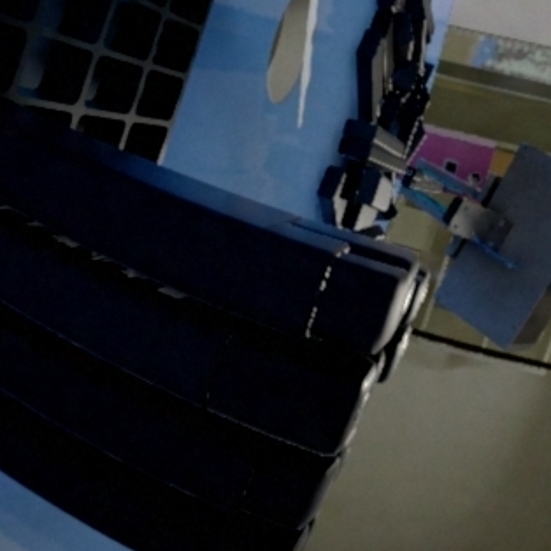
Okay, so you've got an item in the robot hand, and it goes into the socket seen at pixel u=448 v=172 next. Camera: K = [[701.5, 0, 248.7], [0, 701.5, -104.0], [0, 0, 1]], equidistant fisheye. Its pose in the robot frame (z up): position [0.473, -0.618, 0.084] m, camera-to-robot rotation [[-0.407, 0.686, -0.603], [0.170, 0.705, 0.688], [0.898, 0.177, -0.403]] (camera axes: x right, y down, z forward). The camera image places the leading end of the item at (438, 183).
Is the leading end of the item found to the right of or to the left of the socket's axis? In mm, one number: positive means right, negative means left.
-8.9

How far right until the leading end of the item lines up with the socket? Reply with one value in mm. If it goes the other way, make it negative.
8.9

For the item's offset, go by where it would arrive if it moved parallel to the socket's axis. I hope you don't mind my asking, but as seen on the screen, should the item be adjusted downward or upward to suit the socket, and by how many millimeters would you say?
Upward, 10.0 mm

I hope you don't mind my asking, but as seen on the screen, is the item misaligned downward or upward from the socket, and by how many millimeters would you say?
Downward, 10.0 mm

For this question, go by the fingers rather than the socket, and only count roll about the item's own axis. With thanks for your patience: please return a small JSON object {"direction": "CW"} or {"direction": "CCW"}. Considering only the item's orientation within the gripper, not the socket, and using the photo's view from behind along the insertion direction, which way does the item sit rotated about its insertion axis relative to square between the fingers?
{"direction": "CCW"}

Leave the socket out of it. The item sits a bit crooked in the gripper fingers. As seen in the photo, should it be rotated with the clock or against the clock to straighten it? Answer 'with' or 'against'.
with

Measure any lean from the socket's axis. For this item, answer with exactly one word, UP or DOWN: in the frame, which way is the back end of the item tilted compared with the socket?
UP

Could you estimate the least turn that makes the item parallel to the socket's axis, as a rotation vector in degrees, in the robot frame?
[-15, -10, 12]

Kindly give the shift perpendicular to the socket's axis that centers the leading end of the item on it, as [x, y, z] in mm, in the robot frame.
[-9.7, -6.9, 6.1]

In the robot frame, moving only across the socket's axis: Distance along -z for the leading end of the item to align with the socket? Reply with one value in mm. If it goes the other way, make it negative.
-6.1

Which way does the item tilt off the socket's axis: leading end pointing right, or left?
right

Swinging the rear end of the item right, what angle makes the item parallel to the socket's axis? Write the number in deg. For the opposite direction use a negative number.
14

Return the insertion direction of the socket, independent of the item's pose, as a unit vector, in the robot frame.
[-0.58, 0.82, 0.00]
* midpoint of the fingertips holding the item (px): (416, 177)
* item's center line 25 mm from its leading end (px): (429, 181)
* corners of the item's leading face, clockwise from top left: (437, 171), (447, 175), (440, 194), (430, 191)
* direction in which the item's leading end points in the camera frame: [0.58, 0.41, 0.71]

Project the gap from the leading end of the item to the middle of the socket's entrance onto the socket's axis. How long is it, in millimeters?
Can't tell exactly from nearly end-on: about 0 to 27 mm. A look from the side would help.
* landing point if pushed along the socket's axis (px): (439, 182)
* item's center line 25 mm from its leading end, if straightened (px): (435, 188)
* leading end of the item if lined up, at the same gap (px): (448, 173)
